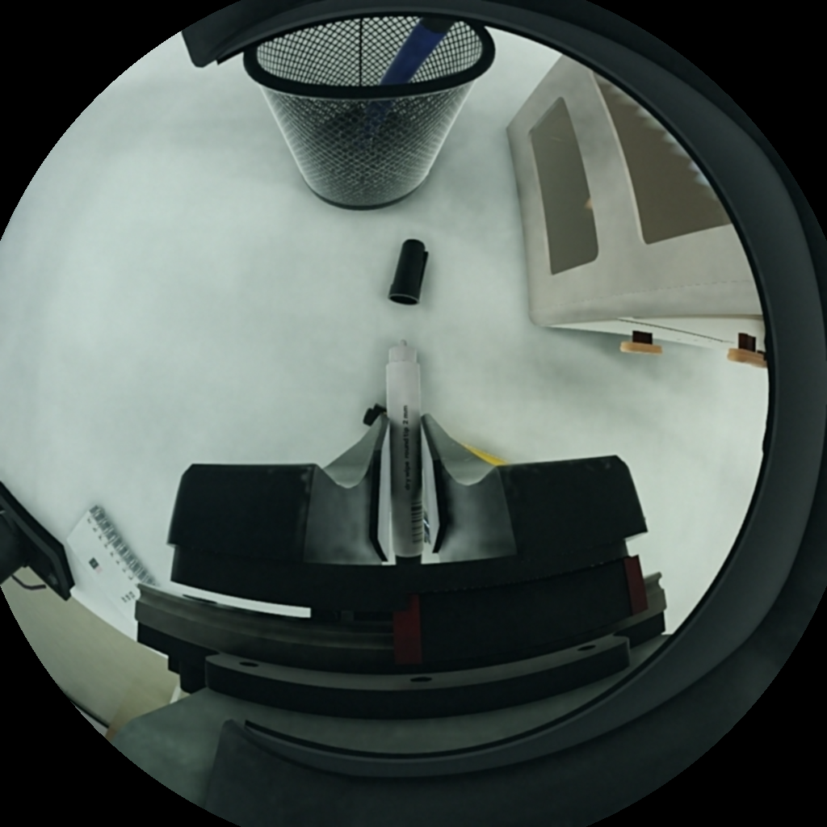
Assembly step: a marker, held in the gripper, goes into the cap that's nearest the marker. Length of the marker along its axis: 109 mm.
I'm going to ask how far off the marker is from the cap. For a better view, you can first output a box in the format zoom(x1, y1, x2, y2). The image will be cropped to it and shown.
zoom(300, 260, 470, 430)
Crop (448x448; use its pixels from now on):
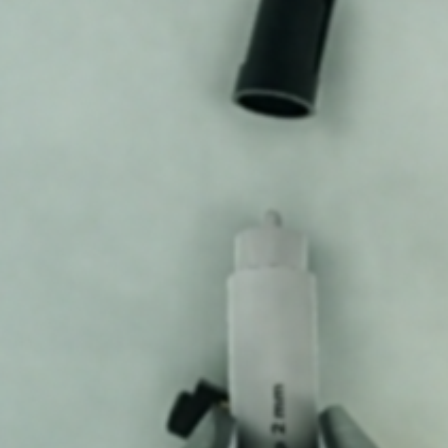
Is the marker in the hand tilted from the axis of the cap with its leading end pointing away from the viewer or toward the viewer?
away
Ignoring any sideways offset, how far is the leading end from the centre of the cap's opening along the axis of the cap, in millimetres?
20.6 mm
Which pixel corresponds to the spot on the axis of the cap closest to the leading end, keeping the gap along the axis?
[254, 209]
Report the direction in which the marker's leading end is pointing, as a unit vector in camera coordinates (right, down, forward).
[-0.03, -0.99, 0.11]
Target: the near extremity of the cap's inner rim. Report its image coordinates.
[275, 94]
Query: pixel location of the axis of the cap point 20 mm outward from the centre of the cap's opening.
[255, 206]
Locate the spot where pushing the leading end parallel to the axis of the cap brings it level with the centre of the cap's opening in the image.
[290, 105]
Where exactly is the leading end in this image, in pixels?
[271, 210]
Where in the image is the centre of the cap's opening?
[273, 105]
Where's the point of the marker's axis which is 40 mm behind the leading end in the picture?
[277, 427]
